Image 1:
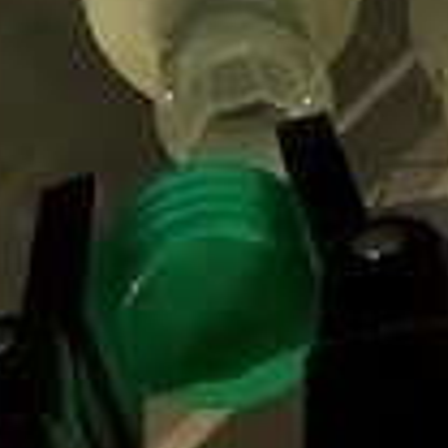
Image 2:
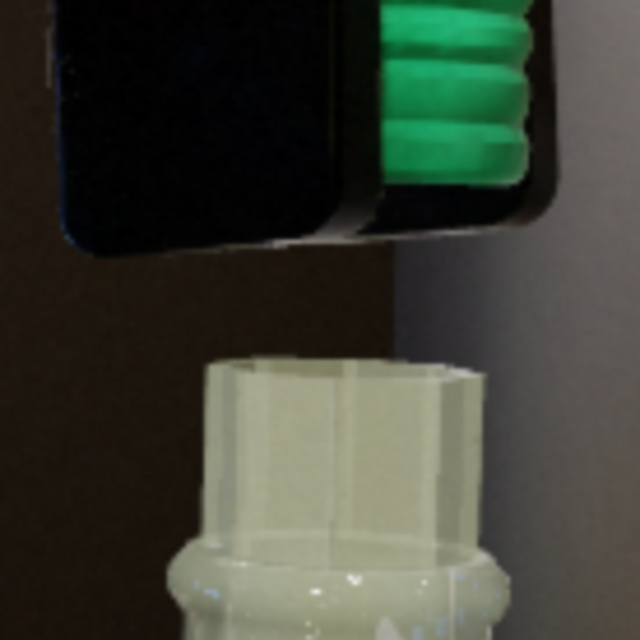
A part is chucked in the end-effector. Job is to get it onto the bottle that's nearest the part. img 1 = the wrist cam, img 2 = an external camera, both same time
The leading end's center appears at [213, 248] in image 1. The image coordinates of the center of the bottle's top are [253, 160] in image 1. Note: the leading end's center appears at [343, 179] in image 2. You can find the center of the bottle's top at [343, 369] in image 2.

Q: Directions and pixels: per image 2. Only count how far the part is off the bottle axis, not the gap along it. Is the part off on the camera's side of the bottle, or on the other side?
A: the camera's side
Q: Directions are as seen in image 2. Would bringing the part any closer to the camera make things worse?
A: Yes
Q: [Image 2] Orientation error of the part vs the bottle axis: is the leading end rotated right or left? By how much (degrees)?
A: left, 1°
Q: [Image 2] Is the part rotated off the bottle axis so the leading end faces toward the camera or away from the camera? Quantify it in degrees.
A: 0°
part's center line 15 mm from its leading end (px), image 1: [220, 315]
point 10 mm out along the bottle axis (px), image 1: [259, 197]
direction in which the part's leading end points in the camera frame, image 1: [0.03, -0.43, 0.90]
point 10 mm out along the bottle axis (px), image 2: [348, 236]
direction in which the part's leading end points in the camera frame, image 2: [-0.03, 1.00, 0.05]
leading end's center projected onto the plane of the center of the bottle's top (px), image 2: [337, 376]
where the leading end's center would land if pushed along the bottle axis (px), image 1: [208, 192]
